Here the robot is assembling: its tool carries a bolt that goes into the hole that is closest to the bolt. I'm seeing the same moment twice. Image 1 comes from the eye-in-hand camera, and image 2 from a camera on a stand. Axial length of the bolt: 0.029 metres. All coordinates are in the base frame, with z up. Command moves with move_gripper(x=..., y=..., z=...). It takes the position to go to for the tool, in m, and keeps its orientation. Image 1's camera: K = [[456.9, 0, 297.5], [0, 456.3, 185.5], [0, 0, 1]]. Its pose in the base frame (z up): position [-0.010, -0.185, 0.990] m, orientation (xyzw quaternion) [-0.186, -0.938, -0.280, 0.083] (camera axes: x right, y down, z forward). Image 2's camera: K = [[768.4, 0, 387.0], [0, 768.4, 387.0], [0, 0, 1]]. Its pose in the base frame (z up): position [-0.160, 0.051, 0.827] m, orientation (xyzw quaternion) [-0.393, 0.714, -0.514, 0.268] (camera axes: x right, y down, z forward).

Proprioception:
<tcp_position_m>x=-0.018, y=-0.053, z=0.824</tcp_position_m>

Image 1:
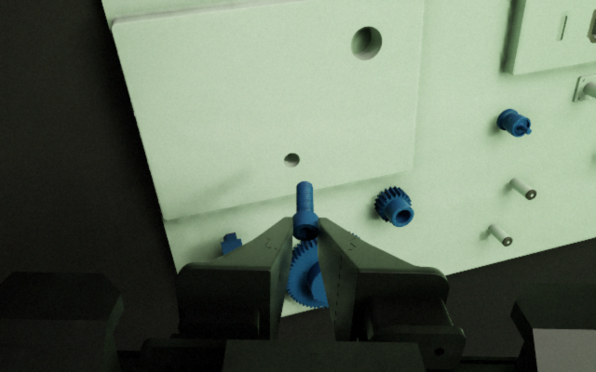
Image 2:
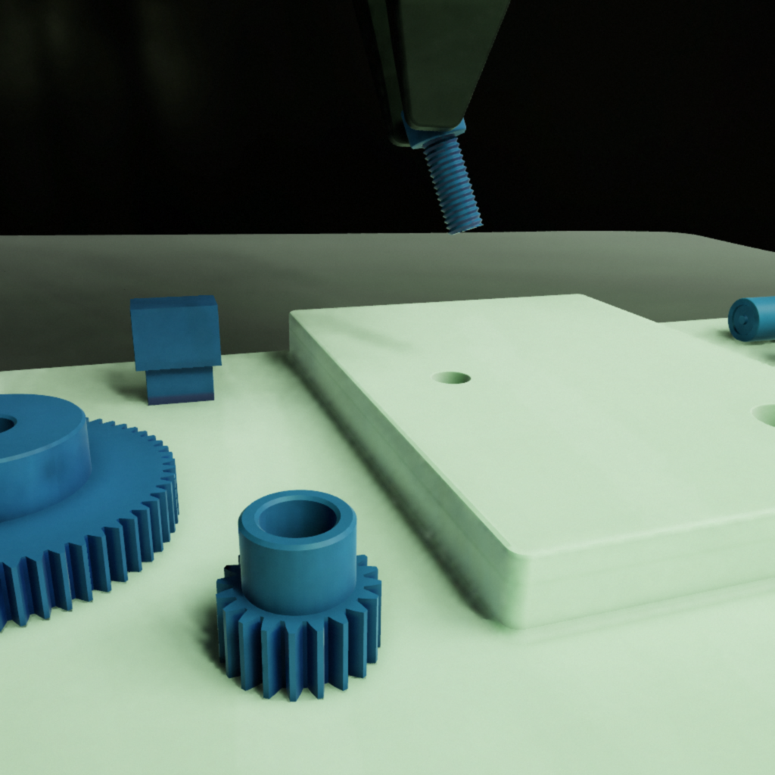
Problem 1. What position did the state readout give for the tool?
x=-0.018, y=-0.053, z=0.824
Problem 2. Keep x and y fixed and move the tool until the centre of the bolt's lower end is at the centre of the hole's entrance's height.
move_gripper(x=-0.018, y=-0.053, z=0.790)
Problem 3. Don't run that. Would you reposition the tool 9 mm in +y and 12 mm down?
move_gripper(x=-0.018, y=-0.044, z=0.812)
